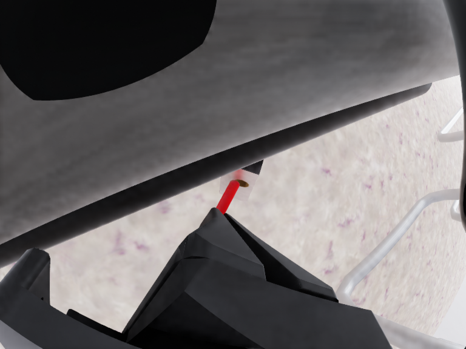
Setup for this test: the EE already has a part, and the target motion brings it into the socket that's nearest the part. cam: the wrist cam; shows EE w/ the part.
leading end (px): [236, 181]
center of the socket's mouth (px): [241, 183]
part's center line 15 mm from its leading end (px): [224, 203]
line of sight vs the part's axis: 73°
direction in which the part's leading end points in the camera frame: [0.46, -0.84, 0.31]
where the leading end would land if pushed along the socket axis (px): [236, 179]
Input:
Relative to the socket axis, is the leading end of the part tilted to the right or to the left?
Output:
right
